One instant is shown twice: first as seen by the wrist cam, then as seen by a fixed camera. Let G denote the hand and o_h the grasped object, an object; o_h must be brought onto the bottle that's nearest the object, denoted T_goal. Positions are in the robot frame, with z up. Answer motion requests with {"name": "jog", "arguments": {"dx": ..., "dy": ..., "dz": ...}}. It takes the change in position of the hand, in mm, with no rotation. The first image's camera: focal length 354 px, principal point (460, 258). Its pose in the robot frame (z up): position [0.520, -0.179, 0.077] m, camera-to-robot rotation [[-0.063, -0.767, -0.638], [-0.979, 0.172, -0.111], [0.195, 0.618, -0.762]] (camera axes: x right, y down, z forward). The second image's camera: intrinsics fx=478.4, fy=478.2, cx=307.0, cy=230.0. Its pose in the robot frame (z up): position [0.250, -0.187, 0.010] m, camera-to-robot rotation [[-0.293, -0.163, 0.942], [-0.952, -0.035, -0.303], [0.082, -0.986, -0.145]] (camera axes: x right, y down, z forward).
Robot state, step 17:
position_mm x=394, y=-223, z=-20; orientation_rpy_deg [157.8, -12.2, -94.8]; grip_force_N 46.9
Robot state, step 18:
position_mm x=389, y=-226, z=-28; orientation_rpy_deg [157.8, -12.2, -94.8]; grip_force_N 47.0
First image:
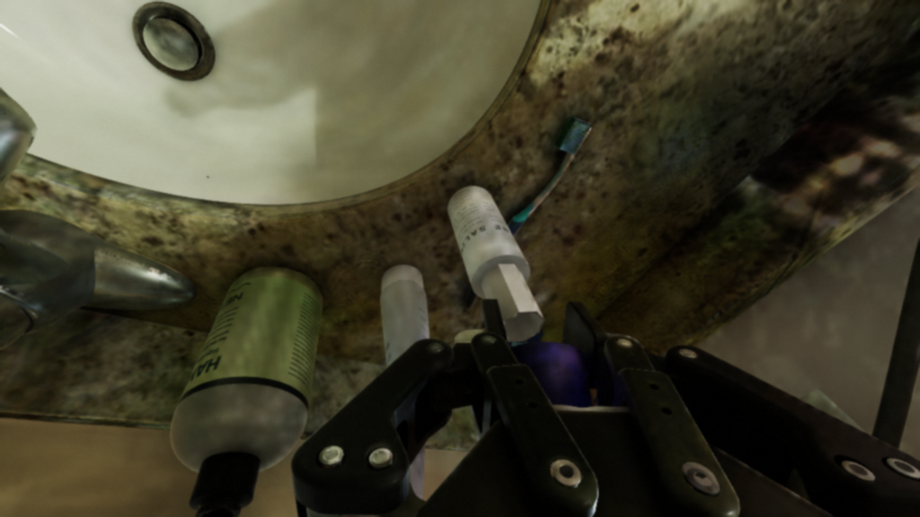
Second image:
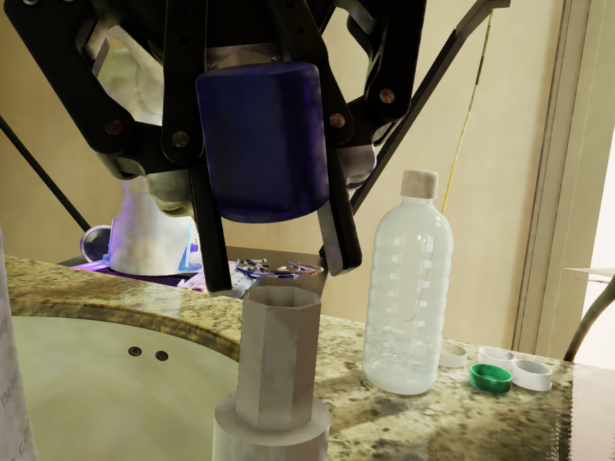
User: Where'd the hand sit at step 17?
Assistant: x=394, y=-223, z=-20

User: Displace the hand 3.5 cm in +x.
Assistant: {"name": "jog", "arguments": {"dx": 35, "dy": 0, "dz": 0}}

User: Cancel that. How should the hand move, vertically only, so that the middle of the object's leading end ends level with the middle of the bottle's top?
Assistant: {"name": "jog", "arguments": {"dx": 0, "dy": 0, "dz": -27}}

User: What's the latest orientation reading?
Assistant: [157.8, -12.2, -94.8]
